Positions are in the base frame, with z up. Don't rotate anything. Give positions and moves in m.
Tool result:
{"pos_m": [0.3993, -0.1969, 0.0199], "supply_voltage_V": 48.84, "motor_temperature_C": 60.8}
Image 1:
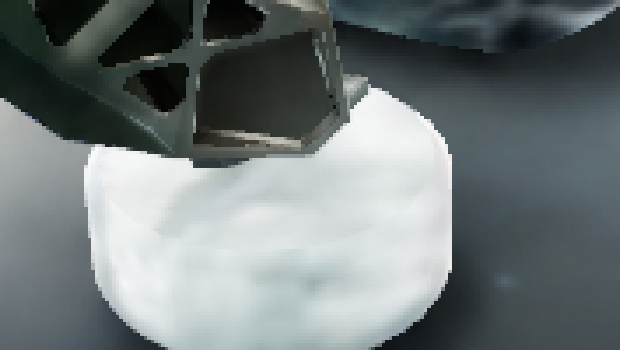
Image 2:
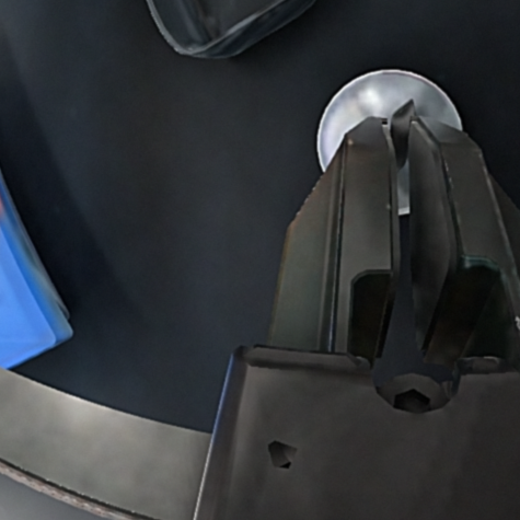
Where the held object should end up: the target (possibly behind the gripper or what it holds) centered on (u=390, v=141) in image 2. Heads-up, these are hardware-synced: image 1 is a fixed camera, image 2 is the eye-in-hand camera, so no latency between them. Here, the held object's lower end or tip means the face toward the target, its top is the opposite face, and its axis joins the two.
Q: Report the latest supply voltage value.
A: 48.84 V

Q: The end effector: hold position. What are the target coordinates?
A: [0.3993, -0.1969, 0.0199]
